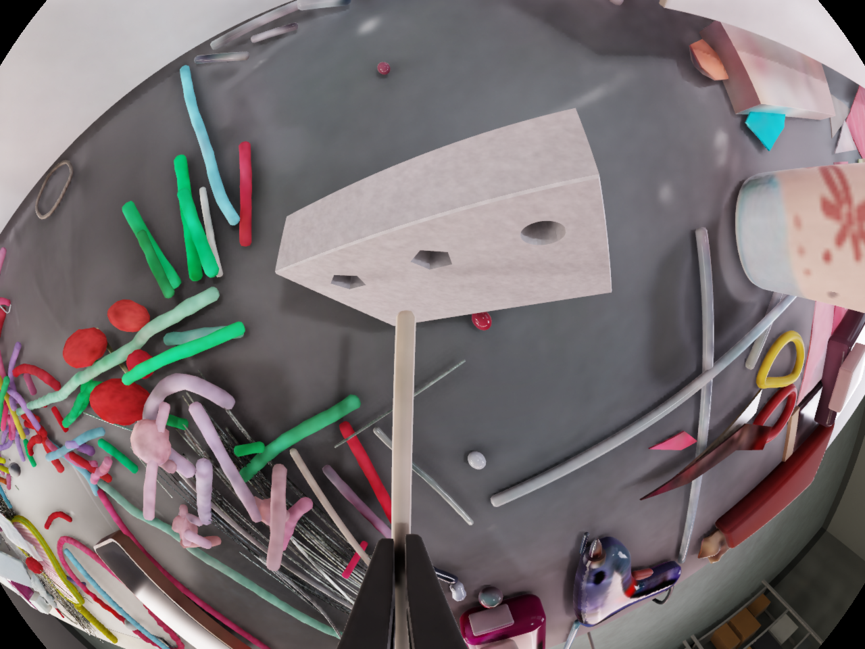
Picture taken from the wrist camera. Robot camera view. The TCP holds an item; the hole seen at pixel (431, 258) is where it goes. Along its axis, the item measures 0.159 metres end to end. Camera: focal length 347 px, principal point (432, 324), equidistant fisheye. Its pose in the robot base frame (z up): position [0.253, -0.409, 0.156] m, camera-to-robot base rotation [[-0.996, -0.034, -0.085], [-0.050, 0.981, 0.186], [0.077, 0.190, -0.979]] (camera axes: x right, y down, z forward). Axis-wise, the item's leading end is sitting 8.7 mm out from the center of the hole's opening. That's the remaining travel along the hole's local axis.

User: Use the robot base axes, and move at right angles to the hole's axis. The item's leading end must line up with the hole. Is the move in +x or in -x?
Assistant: -x
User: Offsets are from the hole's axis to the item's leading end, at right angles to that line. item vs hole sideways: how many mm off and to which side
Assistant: 5 mm, left
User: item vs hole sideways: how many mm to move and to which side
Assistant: 5 mm, right
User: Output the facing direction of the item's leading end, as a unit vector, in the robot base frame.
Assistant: [0.00, -0.95, -0.31]
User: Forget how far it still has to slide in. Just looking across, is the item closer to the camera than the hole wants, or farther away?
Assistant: farther away
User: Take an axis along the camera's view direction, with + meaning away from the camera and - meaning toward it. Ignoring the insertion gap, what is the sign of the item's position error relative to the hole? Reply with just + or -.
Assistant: +
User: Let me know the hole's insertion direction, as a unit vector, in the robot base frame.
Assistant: [0.00, -0.89, -0.46]
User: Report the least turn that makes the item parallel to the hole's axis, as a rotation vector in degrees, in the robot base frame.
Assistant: [9, 0, 0]
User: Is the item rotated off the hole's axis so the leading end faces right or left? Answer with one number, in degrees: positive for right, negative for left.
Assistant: 0.6
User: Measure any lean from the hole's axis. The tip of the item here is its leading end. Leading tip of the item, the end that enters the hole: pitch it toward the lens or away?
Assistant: Away
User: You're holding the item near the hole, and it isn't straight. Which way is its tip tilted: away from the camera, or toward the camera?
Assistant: toward
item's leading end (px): (405, 310)
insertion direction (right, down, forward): [0.01, -0.96, 0.29]
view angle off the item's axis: 80.3°
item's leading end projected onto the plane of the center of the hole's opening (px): (407, 275)
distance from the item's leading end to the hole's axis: 10 mm
